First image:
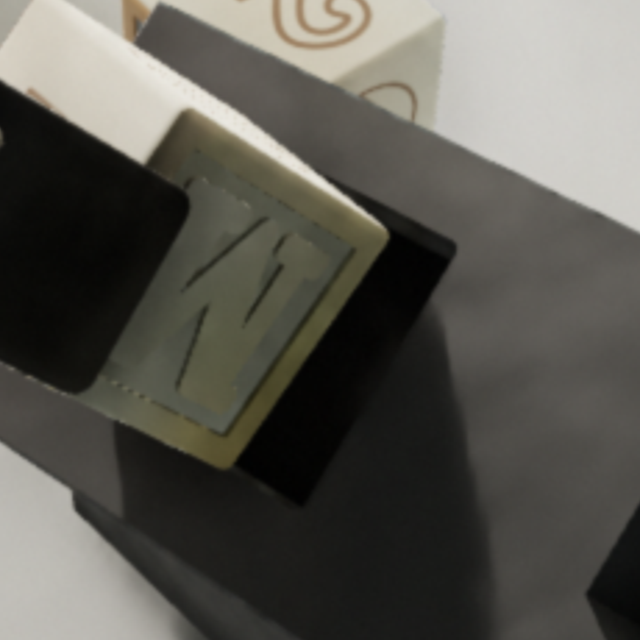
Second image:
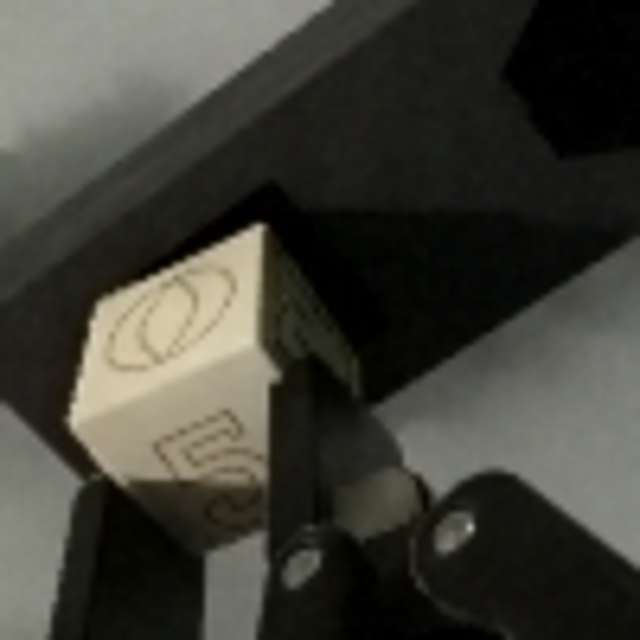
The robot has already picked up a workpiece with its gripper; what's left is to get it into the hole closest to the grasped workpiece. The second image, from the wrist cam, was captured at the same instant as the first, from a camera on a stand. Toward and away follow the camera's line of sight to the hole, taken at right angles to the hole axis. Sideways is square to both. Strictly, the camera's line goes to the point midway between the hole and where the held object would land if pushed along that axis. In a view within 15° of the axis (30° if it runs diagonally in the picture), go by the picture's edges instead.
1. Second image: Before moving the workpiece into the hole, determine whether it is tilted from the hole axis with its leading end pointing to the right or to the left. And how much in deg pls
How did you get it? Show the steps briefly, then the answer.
Leading end at (229, 331)
30 mm back along its center line: (217, 458)
If it were straight, that would be at (227, 443)
The difference has a component of 10.4 px to the left
At about 7.33 px/mm, that's 10.4 / 7.33 = 1.4 mm
Its back end leans asin(1.4 / 30) = 3° that way, so its leading end points to the right
=> right, 3°
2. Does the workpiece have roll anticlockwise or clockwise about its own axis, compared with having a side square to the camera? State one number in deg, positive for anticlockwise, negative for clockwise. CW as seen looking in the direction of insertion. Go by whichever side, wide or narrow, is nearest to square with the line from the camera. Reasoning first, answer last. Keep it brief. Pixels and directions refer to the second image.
Across its leading end, its midline runs from (146, 370) to (315, 292)
Square to the camera, that would run from (130, 322) to (327, 341)
So it's rolled about 35° anticlockwise
=> +35
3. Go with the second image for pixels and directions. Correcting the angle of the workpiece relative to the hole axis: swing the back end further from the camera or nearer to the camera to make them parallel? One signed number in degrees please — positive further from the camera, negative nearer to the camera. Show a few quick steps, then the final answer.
Leading end at (229, 331)
30 mm back along its center line: (217, 458)
If it were straight, that would be at (227, 443)
The difference has a component of 16.1 px further from the camera
At about 6.11 px/mm, that's 16.1 / 6.11 = 2.6 mm
Its back end leans asin(2.6 / 30) = 5° that way, so its leading end points nearer to the camera
=> -5
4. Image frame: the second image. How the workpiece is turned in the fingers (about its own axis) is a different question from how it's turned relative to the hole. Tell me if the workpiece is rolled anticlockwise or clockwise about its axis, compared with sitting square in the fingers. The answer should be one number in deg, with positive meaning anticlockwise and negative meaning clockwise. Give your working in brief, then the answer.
Across its leading end, its midline runs from (146, 370) to (315, 292)
Square in the fingers, that would run from (153, 378) to (308, 283)
So it's rolled about 7° clockwise
=> -7
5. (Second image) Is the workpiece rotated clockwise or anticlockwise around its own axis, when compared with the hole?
clockwise
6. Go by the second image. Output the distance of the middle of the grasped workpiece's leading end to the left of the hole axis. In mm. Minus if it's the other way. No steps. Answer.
+3.5
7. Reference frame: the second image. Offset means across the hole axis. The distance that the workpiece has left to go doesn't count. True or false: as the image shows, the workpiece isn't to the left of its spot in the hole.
False
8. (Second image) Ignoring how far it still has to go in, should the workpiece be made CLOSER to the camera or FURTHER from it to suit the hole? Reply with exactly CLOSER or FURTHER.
CLOSER
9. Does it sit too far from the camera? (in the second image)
Yes.
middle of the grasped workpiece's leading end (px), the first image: (237, 290)
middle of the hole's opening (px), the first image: (277, 320)
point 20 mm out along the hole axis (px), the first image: (156, 242)
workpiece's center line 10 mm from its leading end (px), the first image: (170, 252)
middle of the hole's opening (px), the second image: (251, 310)
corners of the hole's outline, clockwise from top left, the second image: (105, 296), (272, 177), (396, 323), (232, 432)
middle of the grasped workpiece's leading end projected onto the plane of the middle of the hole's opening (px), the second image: (229, 322)
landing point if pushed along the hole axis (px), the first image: (255, 302)
